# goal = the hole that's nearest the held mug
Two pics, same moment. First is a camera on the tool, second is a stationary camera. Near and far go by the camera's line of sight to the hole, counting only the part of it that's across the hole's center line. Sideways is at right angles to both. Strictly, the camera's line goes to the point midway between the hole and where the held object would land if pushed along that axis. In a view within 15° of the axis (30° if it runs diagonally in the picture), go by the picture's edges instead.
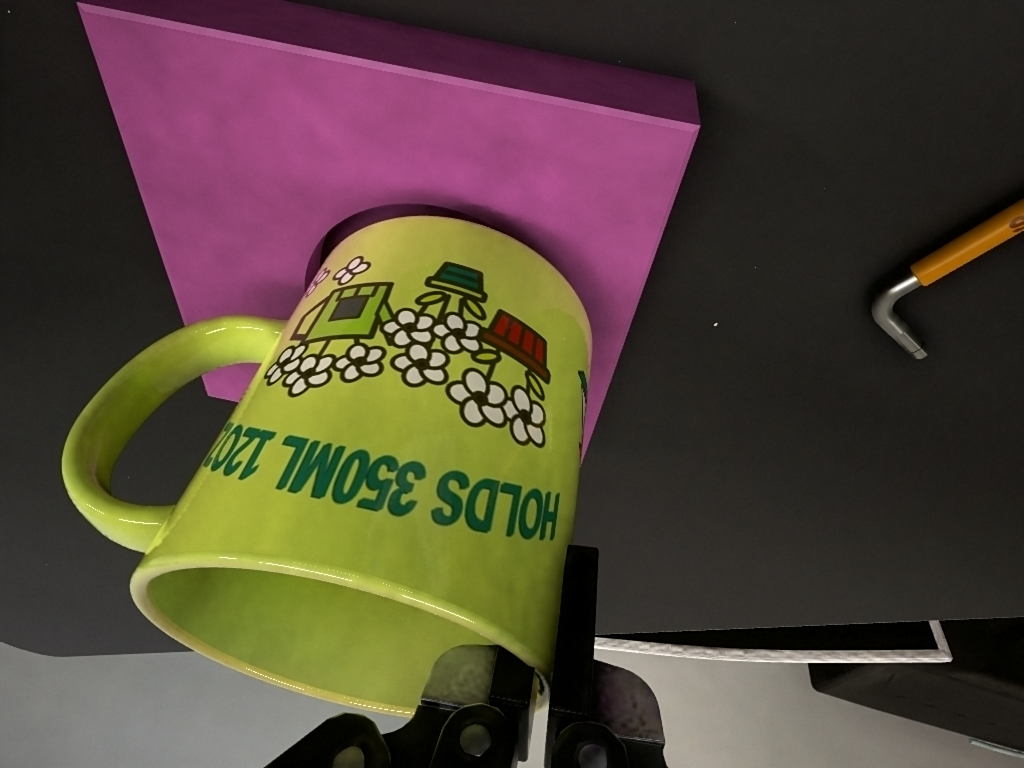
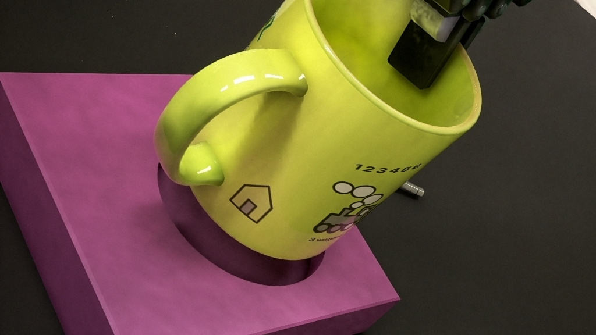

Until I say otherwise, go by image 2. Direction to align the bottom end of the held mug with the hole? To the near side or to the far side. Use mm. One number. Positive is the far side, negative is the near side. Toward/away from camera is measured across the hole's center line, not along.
-10.0
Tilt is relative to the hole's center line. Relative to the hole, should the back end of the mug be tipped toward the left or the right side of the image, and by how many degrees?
Toward the left side, 3.5 degrees
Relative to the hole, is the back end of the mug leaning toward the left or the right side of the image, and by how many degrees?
Toward the right side, 3.5 degrees
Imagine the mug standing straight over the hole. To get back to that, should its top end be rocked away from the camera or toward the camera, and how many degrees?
Away from the camera, 2.0 degrees.
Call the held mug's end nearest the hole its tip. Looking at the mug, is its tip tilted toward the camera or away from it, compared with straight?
away
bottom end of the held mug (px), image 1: [453, 332]
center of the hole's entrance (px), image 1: [434, 325]
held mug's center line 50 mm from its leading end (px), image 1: [408, 470]
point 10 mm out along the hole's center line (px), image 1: [426, 346]
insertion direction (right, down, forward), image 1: [0.16, -0.70, 0.70]
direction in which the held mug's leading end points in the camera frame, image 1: [0.17, -0.74, 0.65]
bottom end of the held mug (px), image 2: [261, 179]
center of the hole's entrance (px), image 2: [245, 203]
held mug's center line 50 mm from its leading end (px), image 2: [327, 112]
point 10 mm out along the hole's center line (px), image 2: [256, 189]
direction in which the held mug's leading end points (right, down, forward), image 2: [-0.56, 0.56, 0.61]
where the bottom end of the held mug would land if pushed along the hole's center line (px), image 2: [252, 190]
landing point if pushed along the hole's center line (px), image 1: [459, 315]
